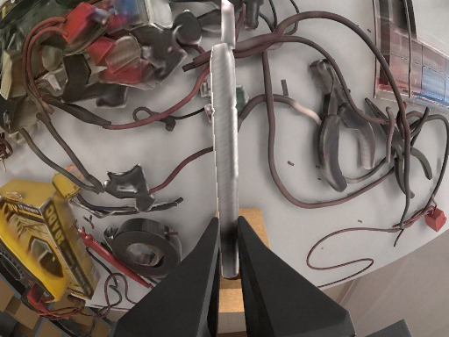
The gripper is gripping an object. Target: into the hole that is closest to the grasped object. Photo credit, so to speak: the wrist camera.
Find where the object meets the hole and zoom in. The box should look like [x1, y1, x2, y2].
[190, 210, 290, 310]
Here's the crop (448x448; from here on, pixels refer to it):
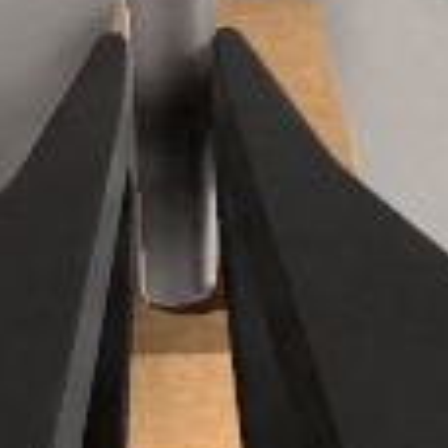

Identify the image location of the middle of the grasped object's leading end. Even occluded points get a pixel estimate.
(176, 295)

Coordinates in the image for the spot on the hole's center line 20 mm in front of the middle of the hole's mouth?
(190, 200)

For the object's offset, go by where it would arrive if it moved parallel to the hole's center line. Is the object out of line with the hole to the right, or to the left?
left

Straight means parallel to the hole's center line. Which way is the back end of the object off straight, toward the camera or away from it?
Away from the camera, by 3°.

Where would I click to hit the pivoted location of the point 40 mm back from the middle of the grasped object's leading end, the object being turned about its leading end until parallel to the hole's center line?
(171, 92)

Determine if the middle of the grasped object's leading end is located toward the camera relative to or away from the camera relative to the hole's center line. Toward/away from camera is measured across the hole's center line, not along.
toward

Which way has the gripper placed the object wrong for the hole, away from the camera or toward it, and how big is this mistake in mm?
Toward the camera, 3.0 mm.

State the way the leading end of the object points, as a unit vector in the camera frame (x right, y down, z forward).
[0.04, 0.92, 0.38]

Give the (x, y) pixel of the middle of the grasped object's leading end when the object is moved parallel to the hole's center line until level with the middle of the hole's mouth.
(176, 304)

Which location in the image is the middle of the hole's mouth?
(190, 288)

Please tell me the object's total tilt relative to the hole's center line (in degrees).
3°
